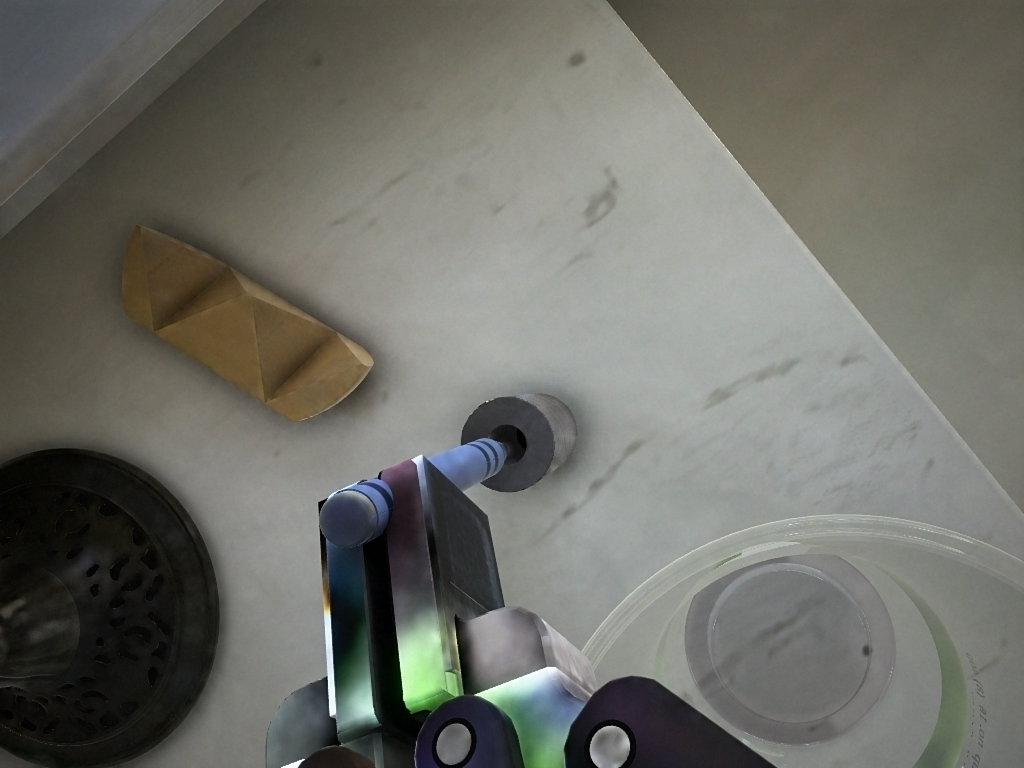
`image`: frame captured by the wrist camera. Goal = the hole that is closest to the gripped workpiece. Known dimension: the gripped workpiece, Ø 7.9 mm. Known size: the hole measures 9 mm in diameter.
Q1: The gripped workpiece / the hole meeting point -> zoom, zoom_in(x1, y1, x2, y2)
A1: zoom_in(460, 400, 560, 500)
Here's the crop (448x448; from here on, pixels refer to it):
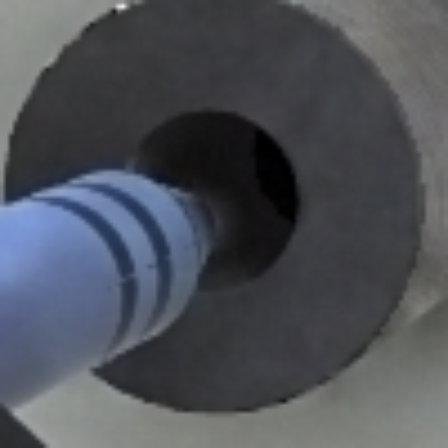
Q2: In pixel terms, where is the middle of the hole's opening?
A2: (209, 200)
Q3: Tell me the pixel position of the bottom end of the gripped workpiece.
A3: (182, 227)
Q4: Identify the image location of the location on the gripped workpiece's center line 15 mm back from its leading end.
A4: (99, 265)
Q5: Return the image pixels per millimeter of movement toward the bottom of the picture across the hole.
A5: 20.1
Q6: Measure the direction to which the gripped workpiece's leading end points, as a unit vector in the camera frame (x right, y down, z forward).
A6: [0.24, -0.04, 0.97]
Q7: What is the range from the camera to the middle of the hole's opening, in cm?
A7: 21.6 cm
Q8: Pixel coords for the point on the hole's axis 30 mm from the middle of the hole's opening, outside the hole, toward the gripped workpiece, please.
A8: (81, 249)
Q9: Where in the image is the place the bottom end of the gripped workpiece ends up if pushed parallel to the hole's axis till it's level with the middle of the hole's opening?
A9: (209, 216)
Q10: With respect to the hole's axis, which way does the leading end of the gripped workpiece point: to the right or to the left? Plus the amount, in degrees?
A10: Right, 4 deg
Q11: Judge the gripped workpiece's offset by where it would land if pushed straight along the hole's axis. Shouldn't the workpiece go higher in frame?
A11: Yes
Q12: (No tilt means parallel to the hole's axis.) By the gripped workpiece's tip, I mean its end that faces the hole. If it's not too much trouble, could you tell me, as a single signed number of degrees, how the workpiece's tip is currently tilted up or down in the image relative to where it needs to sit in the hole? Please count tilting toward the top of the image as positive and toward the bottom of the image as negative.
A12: +2°
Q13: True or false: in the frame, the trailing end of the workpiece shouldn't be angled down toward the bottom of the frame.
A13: True
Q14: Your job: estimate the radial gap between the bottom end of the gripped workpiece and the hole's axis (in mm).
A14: 0.8 mm
